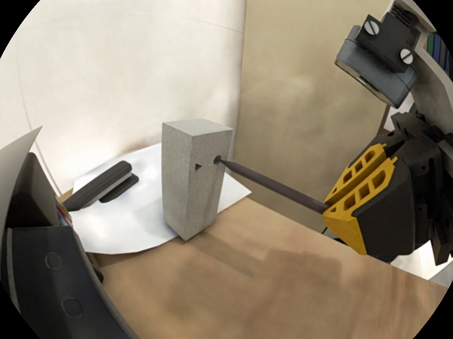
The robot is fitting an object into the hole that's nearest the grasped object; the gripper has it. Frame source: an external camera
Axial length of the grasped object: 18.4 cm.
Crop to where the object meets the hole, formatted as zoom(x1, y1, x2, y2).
zoom(180, 120, 280, 220)
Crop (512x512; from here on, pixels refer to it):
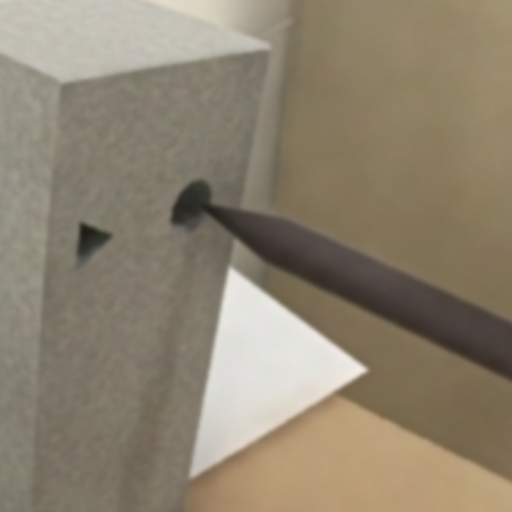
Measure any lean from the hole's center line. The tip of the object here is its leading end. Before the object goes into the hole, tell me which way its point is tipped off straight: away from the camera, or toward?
Toward
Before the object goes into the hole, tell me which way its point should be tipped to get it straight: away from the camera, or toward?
Away
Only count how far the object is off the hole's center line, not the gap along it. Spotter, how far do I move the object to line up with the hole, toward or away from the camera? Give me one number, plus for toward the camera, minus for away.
+2.1 mm
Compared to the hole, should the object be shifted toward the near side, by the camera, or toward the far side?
Toward the near side, 2.1 mm.
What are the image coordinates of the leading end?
(202, 205)
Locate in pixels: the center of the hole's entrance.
(191, 207)
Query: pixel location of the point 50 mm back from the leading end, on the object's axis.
(481, 337)
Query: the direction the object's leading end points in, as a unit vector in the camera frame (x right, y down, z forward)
[-0.84, -0.41, 0.37]
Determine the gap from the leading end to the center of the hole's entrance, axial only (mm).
0.2 mm
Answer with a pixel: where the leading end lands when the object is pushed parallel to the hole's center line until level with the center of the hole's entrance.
(201, 204)
